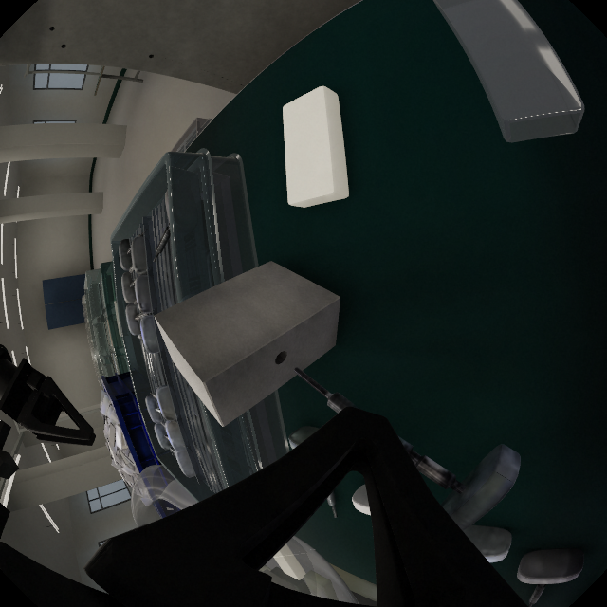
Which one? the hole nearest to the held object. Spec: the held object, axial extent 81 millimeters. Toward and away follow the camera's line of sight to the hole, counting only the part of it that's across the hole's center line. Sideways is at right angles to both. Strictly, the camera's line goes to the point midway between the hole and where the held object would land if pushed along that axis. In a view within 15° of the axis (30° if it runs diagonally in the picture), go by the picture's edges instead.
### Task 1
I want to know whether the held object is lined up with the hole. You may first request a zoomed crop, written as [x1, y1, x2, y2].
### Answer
[230, 300, 360, 430]
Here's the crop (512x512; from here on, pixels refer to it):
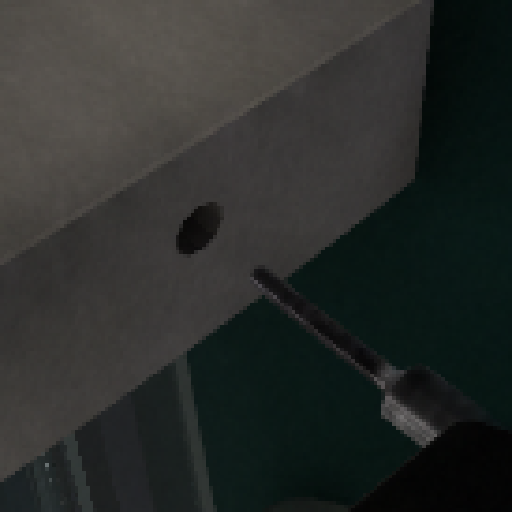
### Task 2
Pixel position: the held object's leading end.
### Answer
(254, 272)
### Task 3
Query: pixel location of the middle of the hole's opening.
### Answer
(199, 228)
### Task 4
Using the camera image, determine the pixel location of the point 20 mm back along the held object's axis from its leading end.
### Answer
(411, 396)
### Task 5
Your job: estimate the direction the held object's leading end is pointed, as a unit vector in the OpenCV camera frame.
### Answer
[-0.69, -0.43, 0.58]
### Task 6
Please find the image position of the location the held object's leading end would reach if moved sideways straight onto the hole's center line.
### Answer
(264, 279)
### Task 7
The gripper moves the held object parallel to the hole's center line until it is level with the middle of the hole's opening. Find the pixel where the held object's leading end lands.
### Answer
(189, 221)
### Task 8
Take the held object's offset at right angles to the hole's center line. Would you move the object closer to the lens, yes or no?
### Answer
No
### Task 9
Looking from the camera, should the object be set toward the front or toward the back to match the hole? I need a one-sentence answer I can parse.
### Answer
It should be set toward the back.
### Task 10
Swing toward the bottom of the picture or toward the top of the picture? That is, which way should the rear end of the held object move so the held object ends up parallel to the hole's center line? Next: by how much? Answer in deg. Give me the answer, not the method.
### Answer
Up, 1°
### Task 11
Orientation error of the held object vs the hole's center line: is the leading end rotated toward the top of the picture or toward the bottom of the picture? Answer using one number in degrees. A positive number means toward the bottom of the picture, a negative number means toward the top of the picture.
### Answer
-1
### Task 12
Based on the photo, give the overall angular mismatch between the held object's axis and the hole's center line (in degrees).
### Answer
1°
